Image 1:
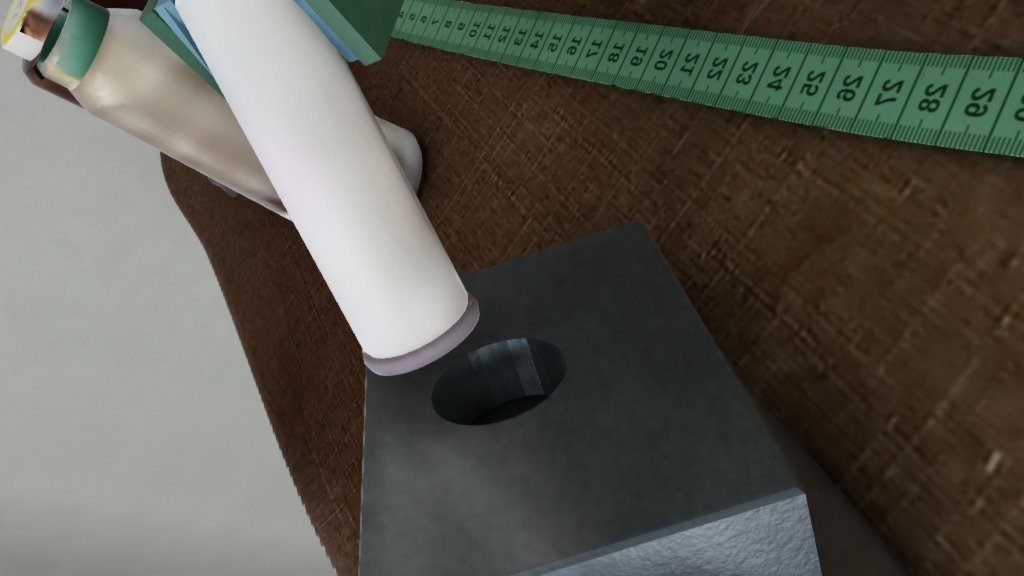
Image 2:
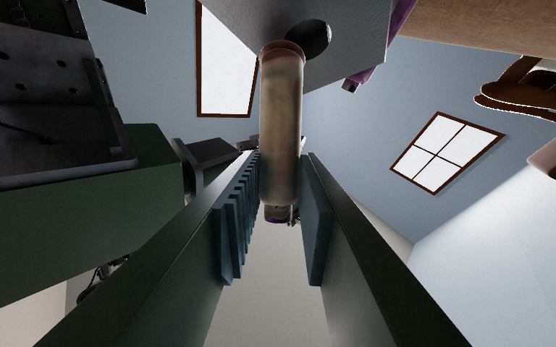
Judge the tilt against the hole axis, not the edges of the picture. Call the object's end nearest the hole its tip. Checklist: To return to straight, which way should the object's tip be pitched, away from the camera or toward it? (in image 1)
The tip should be pitched 5° away from the camera.

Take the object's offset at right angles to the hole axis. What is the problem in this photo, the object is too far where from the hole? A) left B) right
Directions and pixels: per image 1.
A

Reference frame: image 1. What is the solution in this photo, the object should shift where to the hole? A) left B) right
B

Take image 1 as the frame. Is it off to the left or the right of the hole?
left

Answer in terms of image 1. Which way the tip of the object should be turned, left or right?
It should be turned to the left.

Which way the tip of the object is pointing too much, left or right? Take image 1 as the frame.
It points too much to the right.

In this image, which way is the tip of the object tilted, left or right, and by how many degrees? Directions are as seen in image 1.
Right, 7 degrees

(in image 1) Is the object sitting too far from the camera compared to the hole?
Yes

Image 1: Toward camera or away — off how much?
9.8 mm away from the camera.

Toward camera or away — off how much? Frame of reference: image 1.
9.8 mm away from the camera.
